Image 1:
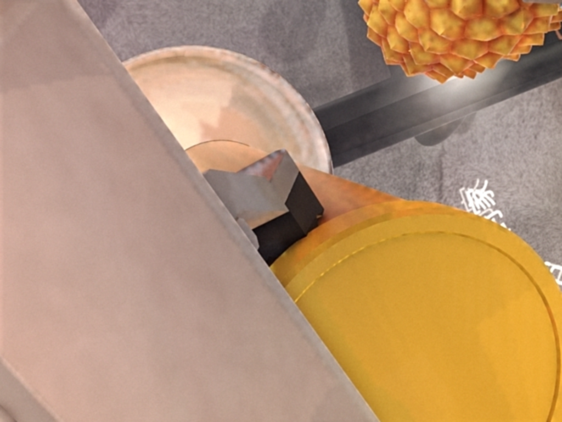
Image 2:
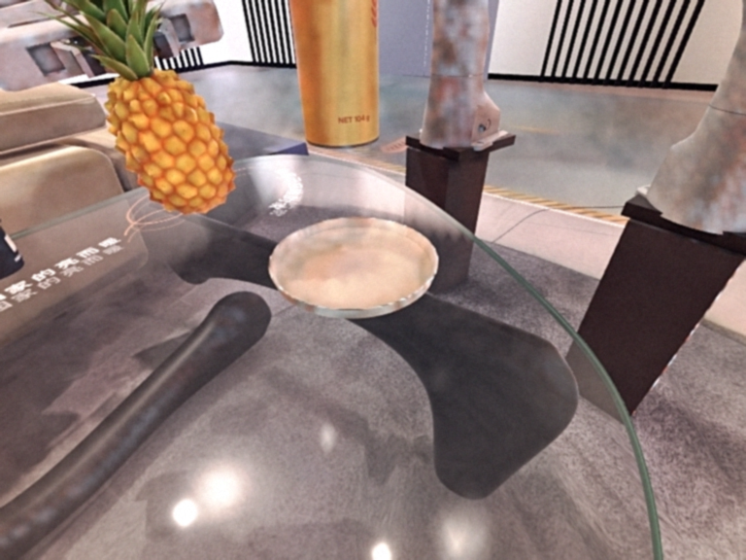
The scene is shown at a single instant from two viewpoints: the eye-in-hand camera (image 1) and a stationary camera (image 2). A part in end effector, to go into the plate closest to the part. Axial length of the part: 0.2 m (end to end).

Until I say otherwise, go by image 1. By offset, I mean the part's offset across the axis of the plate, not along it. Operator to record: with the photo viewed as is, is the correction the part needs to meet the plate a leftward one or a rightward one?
Rightward
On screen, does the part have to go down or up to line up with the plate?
Down
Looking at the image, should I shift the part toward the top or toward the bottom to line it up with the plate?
Shift it toward the bottom of the image.
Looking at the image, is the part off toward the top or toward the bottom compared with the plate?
It's off toward the top of the image.
